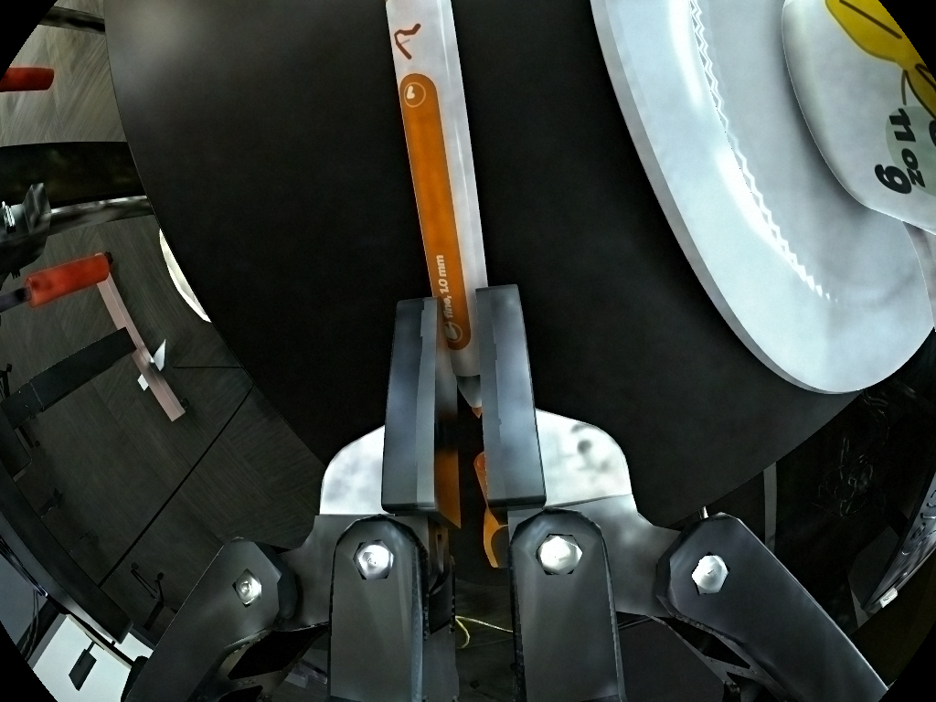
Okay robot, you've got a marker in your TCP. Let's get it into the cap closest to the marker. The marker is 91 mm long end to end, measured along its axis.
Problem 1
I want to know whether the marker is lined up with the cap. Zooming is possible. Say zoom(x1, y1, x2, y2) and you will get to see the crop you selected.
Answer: zoom(320, 270, 580, 530)
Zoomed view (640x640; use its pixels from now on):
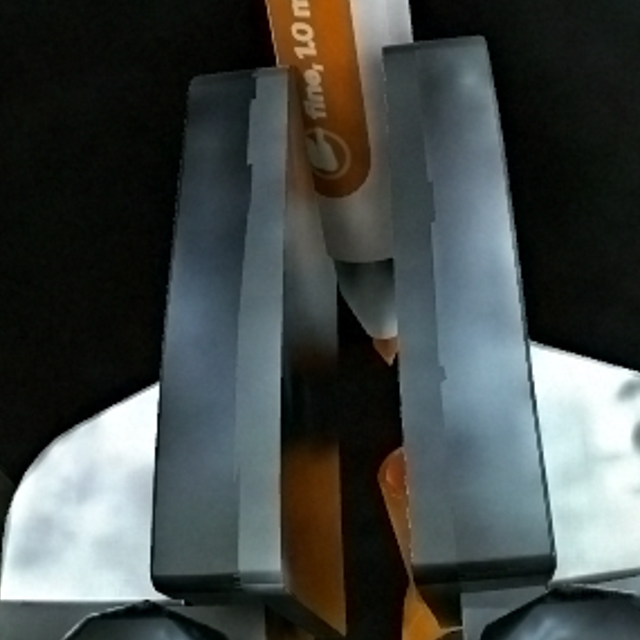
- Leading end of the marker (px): (390, 366)
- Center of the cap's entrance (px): (424, 466)
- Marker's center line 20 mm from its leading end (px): (364, 186)
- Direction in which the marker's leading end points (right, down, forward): [0.13, 0.84, 0.52]
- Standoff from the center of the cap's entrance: 16 mm
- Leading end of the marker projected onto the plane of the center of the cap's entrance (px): (425, 491)
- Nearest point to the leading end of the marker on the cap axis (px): (390, 343)

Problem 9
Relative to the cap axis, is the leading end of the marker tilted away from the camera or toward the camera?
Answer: Away

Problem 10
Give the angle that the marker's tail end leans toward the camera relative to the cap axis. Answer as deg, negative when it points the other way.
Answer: +11

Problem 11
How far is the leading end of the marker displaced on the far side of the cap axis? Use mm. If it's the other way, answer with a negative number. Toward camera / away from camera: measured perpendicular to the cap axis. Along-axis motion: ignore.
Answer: -4

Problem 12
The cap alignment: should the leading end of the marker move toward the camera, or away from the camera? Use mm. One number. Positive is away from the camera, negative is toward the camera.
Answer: +4

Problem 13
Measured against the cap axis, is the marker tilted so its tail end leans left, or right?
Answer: Right

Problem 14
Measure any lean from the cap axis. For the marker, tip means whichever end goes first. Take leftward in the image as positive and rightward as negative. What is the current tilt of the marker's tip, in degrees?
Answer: 5°
